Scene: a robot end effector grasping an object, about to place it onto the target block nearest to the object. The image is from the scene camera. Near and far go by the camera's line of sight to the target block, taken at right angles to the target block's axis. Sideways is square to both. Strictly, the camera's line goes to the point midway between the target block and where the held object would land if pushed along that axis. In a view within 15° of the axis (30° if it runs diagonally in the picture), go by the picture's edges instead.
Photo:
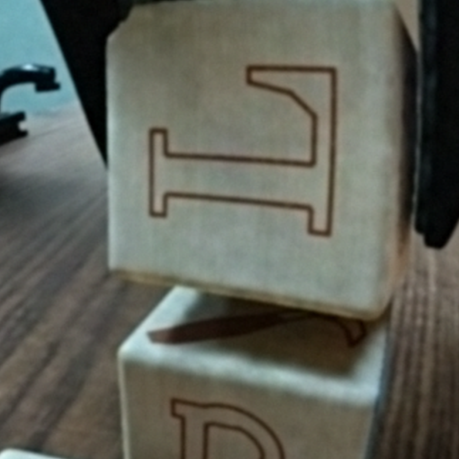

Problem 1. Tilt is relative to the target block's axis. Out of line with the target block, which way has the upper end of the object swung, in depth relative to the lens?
Away from the lens
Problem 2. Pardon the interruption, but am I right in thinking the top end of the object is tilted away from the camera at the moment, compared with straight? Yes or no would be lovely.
Yes
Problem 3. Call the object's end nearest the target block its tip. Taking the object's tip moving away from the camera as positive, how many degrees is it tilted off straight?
-10.6°
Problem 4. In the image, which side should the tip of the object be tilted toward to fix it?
Right
